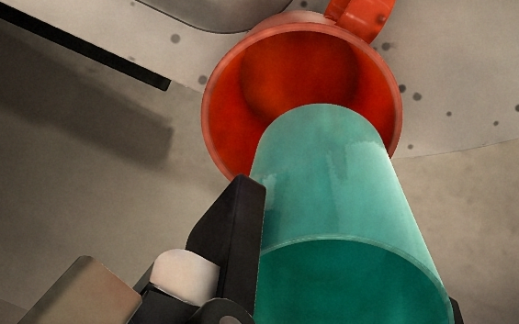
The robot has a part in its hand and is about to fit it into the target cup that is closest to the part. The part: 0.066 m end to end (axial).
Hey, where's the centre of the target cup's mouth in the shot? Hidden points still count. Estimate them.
(301, 121)
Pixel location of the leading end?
(320, 158)
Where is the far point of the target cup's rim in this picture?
(308, 202)
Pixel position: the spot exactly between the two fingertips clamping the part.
(319, 258)
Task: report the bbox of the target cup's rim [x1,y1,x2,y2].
[208, 31, 395, 202]
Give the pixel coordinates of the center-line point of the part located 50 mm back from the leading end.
(326, 279)
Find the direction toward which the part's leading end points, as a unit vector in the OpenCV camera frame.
[0.05, -0.46, 0.89]
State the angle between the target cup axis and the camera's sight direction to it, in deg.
23.5°
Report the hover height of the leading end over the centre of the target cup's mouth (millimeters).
5.1 mm
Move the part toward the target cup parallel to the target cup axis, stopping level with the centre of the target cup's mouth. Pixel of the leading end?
(319, 151)
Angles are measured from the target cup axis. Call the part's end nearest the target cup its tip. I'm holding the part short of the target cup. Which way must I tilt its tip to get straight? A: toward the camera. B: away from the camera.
B
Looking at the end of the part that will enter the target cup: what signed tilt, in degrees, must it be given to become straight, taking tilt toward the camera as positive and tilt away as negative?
-5.1°
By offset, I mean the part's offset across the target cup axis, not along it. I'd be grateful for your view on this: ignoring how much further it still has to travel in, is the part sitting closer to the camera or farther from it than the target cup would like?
farther
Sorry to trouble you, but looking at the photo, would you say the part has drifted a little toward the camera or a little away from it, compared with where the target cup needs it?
away
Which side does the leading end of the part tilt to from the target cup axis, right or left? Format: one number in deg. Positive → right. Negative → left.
1.6
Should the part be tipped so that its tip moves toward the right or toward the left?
Its tip should move toward the left.
